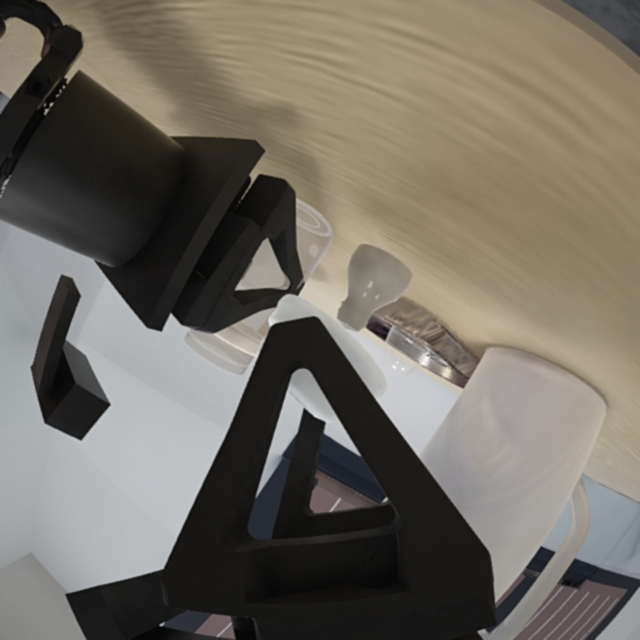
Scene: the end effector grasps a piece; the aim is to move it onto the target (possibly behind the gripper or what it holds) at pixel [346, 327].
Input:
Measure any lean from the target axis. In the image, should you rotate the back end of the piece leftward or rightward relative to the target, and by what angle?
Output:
Rightward, 11°
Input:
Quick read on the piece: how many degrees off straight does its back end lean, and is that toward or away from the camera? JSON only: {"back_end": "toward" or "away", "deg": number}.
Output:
{"back_end": "toward", "deg": 14}
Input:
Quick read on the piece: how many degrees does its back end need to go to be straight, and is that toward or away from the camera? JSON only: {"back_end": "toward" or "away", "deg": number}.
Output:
{"back_end": "away", "deg": 14}
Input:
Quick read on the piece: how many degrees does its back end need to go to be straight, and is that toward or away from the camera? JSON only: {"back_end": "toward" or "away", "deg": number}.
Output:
{"back_end": "away", "deg": 14}
